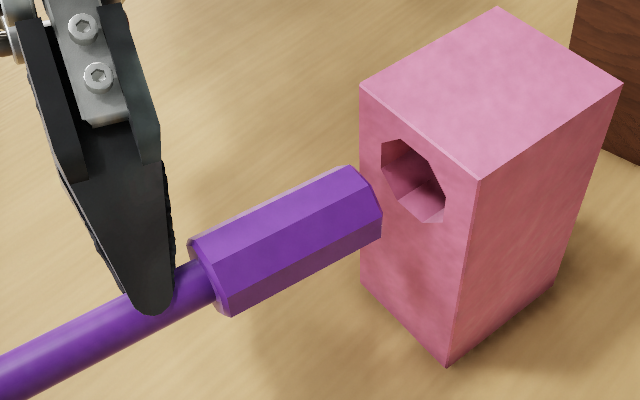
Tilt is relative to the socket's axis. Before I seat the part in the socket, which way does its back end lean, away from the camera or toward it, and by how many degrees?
Away from the camera, by 2 degrees.

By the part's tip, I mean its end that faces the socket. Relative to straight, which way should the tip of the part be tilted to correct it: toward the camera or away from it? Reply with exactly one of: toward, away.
away

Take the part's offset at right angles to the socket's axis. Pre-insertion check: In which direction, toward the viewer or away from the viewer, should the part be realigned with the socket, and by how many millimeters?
Toward the viewer, 1.5 mm

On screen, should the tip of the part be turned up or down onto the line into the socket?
up

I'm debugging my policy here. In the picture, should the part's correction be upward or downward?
Downward

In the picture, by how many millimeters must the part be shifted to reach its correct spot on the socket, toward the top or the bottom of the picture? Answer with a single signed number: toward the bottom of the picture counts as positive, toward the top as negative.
+2.8 mm
